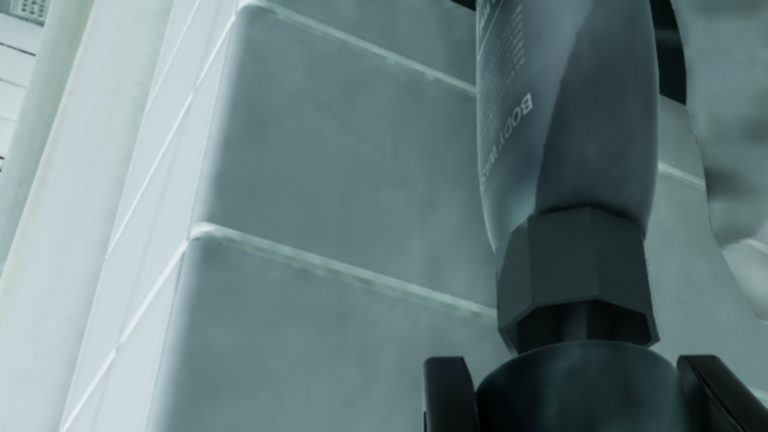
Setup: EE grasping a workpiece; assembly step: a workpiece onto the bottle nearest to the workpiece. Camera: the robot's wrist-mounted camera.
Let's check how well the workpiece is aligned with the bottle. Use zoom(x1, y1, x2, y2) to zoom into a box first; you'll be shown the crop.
zoom(300, 32, 700, 432)
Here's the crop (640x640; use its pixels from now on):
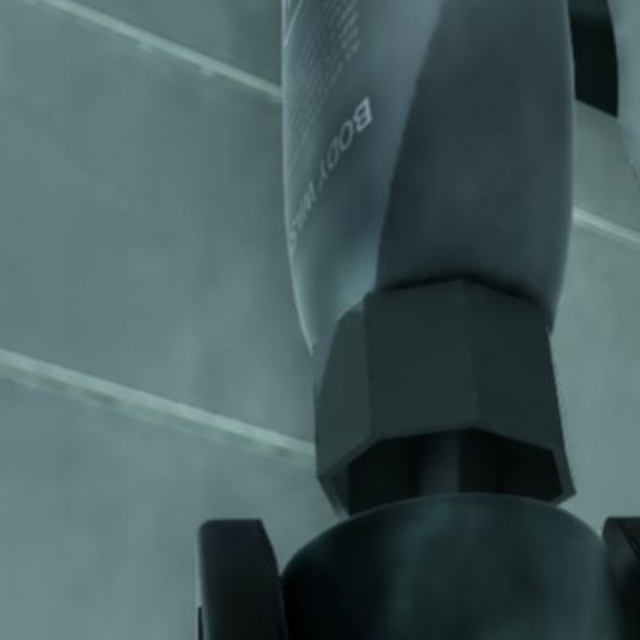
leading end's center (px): (438, 564)
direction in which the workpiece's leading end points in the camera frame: [-0.01, -0.81, 0.59]
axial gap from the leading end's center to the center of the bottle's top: 14.8 mm
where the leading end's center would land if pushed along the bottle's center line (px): (428, 447)

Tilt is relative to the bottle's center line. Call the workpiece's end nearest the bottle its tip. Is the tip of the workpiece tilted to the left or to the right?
The tip is tilted to the left.

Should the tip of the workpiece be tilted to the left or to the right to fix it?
The tip should be tilted to the right.

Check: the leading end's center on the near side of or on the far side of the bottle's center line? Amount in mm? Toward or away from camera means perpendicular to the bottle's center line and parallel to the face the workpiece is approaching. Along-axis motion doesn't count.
near side, 10.1 mm

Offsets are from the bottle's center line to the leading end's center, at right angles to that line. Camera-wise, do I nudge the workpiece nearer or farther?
farther
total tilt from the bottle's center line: 3 degrees
